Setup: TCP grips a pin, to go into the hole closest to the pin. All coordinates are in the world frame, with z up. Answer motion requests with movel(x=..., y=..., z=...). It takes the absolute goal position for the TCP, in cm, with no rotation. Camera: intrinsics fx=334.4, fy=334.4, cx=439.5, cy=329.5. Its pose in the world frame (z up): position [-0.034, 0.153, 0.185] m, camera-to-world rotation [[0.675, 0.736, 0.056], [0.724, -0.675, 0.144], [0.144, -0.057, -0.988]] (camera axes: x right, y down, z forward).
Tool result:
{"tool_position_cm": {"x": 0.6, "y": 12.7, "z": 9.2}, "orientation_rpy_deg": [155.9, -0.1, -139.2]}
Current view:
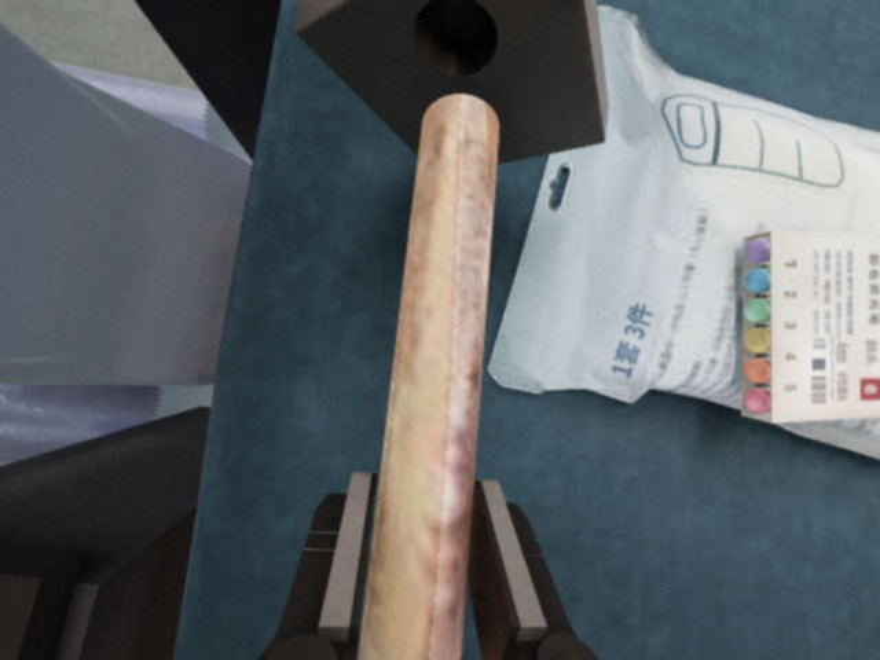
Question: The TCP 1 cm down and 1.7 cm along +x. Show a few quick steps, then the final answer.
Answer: Now at {"x": 0.6, "y": 12.7, "z": 9.2}
Move by {"x": 1.7, "y": 0.0, "z": -1.0}
x: 0.6 + 1.7 = 2.3
y: 12.7 + 0.0 = 12.7
z: 9.2 - 1.0 = 8.2
=> movel(x=2.3, y=12.7, z=8.2)
